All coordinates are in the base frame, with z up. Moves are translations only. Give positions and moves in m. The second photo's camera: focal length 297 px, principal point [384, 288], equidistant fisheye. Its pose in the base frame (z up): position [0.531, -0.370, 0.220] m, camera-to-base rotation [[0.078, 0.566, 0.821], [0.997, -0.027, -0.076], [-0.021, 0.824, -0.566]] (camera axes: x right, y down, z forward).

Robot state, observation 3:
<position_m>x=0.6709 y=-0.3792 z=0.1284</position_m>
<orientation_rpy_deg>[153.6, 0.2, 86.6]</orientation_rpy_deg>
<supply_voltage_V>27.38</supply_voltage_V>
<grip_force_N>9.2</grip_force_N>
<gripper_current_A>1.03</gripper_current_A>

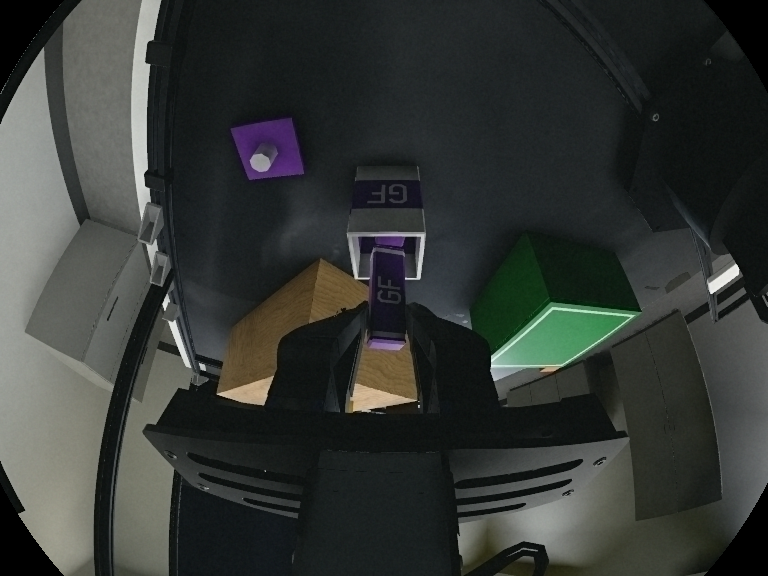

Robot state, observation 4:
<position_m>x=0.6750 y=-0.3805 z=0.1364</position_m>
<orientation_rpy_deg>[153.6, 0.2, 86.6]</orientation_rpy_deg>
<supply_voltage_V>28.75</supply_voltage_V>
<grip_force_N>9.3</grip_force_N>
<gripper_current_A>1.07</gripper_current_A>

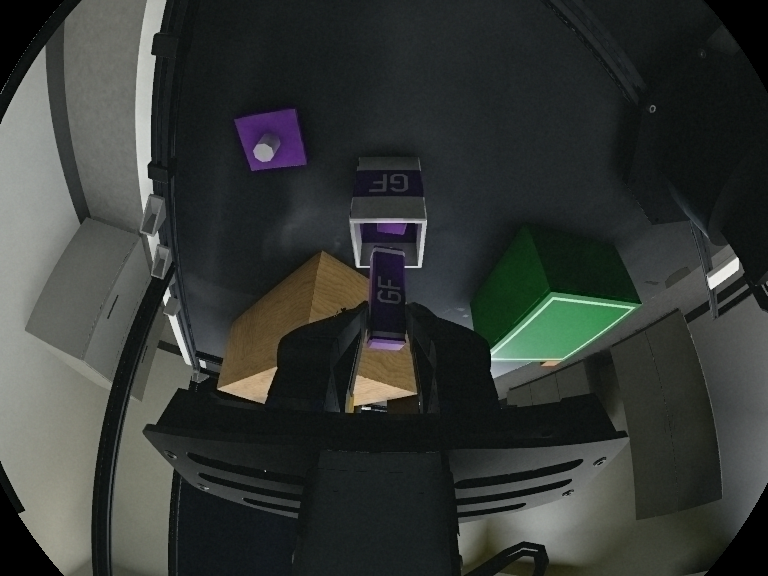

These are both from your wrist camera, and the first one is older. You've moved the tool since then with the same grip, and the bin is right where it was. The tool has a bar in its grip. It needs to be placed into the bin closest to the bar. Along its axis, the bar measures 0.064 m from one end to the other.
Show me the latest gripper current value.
1.07 A
